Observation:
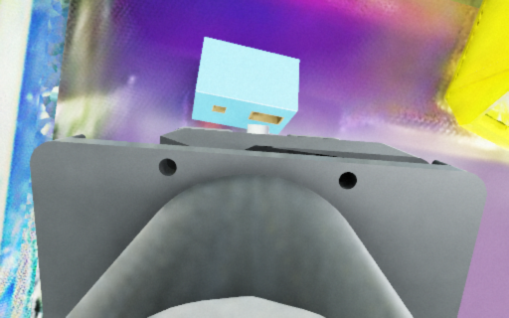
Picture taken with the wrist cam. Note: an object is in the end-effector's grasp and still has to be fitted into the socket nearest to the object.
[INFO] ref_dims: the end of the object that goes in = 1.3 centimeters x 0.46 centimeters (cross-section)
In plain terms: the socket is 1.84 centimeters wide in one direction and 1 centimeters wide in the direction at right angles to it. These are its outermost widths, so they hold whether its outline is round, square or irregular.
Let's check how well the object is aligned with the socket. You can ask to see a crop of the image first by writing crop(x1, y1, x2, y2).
crop(200, 80, 300, 180)
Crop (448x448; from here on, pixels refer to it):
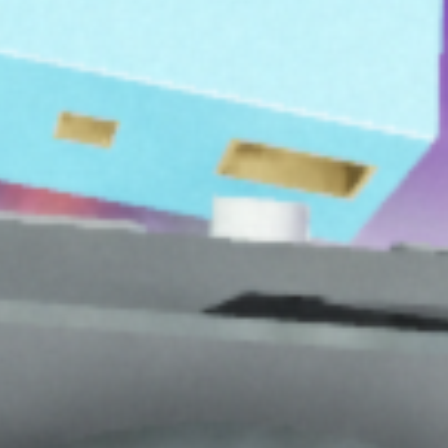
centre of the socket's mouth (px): (294, 170)
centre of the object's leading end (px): (261, 206)
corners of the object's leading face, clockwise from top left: (213, 196), (311, 204), (308, 216), (212, 208)
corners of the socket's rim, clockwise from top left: (239, 141), (370, 166), (347, 197), (221, 173)
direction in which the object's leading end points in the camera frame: [0.07, -0.96, 0.27]

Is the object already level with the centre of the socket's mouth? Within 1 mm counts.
no
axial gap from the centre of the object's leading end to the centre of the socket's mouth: 6.9 mm
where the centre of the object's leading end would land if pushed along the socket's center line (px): (264, 160)

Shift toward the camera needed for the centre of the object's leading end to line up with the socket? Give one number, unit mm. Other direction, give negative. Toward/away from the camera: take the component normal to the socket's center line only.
-2.3

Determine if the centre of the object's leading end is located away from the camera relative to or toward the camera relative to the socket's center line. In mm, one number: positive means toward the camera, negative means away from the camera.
2.3

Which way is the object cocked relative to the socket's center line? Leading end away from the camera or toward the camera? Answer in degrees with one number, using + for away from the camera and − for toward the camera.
-4
